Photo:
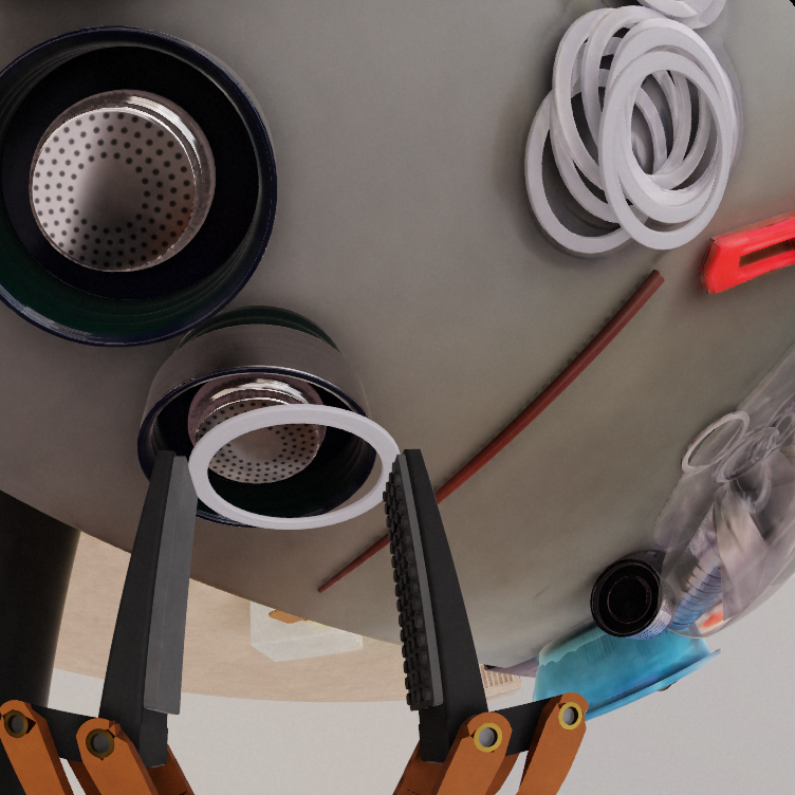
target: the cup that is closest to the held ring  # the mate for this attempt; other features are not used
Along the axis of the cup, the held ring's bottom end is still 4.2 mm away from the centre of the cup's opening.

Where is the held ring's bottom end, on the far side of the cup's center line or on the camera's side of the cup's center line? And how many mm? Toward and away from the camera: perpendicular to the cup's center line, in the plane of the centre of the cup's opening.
Far side, 0.4 mm

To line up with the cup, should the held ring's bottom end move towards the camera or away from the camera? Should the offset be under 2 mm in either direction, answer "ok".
ok

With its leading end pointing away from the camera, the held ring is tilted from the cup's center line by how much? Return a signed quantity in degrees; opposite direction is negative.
-4.8

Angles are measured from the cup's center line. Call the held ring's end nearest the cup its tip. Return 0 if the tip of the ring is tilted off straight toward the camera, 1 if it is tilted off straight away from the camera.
0
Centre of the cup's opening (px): [256, 464]
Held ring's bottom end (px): [295, 475]
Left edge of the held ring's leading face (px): [189, 477]
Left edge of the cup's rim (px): [145, 467]
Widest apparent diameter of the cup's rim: 228 px
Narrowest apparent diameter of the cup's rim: 151 px
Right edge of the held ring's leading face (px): [398, 472]
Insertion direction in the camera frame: [-0.05, -0.70, 0.71]
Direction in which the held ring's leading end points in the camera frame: [-0.03, -0.76, 0.65]
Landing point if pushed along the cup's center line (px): [294, 463]
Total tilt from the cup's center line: 4.9°
